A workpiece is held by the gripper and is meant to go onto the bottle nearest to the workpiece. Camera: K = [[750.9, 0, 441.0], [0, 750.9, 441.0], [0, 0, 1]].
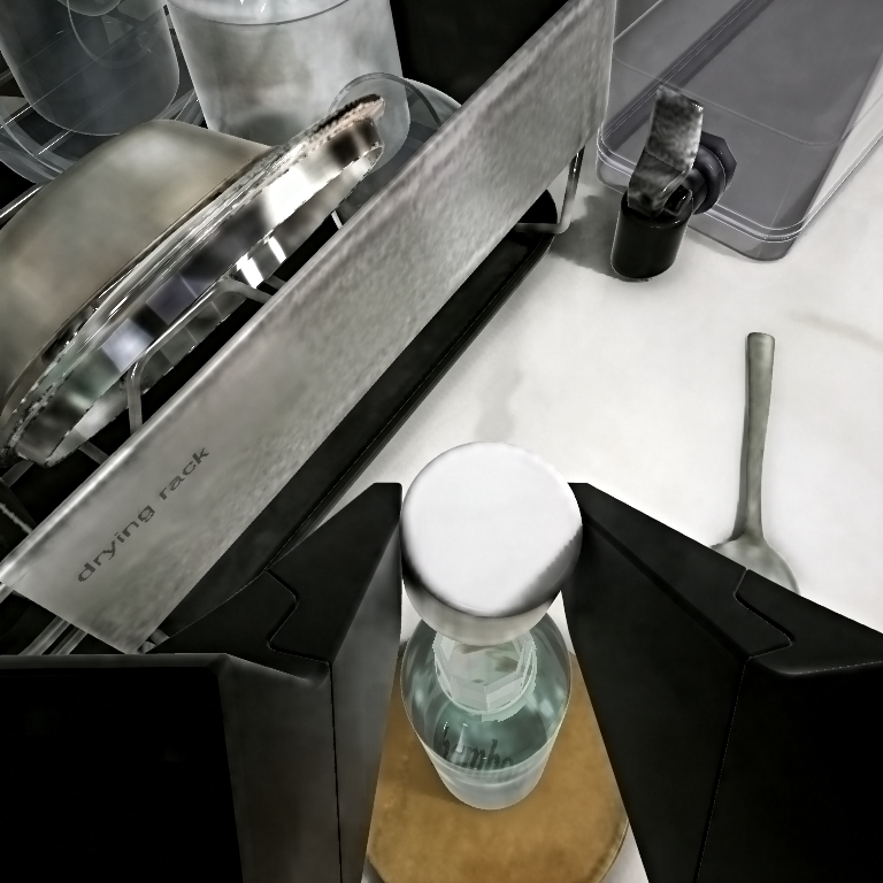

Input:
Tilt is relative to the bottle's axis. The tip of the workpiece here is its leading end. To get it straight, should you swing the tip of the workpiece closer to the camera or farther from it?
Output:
closer

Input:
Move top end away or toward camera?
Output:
away

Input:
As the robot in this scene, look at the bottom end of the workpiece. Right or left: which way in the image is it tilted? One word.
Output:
left

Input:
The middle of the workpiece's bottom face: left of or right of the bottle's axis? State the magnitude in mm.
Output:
0.3 mm right

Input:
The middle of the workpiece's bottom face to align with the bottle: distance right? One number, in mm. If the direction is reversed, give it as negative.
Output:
-0.3

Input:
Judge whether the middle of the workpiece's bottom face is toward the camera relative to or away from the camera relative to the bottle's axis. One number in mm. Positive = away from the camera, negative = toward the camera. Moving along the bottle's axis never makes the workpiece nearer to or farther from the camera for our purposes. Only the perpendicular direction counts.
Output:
3.7
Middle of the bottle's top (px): (482, 642)
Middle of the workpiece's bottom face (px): (480, 565)
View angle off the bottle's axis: 14°
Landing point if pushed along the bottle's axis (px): (483, 622)
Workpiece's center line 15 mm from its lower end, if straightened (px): (477, 526)
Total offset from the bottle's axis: 3.7 mm
